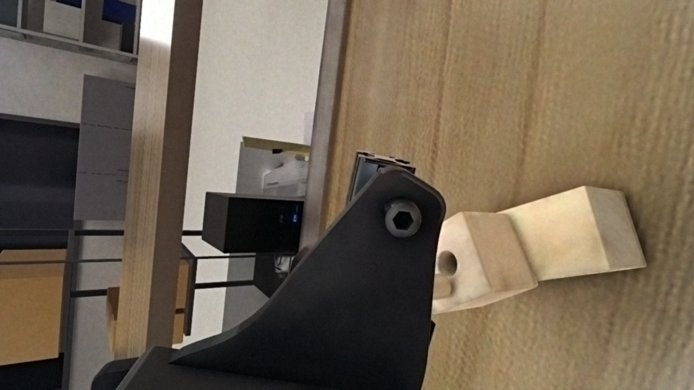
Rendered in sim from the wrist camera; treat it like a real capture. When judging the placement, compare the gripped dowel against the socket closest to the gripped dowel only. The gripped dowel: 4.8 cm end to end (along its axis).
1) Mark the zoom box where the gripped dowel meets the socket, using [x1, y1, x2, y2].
[400, 220, 510, 330]
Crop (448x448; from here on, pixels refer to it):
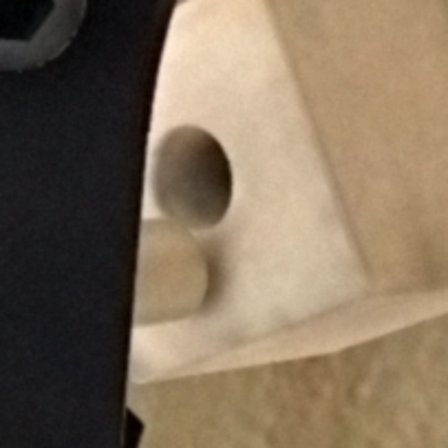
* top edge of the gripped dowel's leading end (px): (163, 216)
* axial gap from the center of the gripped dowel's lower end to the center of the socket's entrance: 1.6 mm
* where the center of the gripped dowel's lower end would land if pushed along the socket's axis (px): (182, 267)
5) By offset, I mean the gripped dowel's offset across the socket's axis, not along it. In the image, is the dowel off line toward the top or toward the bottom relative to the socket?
Toward the bottom
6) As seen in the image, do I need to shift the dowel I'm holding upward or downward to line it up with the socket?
upward
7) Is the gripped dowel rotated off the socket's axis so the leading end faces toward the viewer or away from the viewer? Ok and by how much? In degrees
0°
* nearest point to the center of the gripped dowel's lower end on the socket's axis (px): (176, 179)
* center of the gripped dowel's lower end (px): (170, 268)
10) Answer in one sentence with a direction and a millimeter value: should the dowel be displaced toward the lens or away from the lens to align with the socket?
It should be displaced 2.0 mm toward the lens.
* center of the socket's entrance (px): (188, 179)
